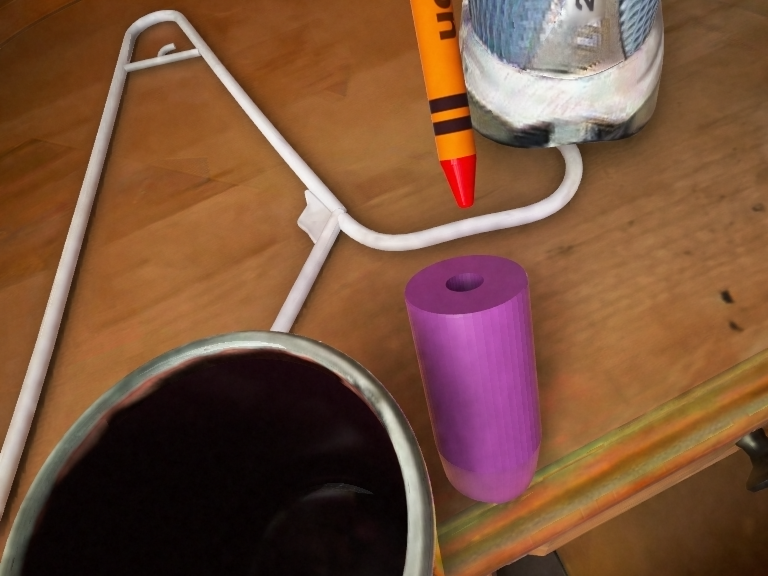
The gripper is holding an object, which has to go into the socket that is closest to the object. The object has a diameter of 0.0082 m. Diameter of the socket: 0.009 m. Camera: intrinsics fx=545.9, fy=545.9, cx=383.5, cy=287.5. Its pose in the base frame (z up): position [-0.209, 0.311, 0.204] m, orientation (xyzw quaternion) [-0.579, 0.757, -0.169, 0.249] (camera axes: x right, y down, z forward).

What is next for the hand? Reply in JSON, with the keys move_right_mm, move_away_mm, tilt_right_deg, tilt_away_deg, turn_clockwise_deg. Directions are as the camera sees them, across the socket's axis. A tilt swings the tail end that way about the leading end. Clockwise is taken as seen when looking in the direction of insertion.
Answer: {"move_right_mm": -2.8, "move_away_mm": -1.4, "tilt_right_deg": 2, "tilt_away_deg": -11, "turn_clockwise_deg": 0}

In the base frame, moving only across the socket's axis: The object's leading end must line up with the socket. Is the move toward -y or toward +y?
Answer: +y

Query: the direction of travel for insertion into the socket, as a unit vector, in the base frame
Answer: [-0.47, 0.06, -0.88]

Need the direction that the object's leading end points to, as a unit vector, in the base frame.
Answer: [-0.63, 0.06, -0.77]

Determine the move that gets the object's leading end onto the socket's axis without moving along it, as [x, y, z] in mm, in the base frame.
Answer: [-0.7, 3.0, 0.6]
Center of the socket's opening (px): [464, 282]
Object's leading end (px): [466, 207]
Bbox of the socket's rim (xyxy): [445, 273, 483, 291]
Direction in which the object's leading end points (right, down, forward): [0.21, 0.94, 0.27]
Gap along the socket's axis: 17.9 mm
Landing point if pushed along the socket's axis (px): [476, 277]
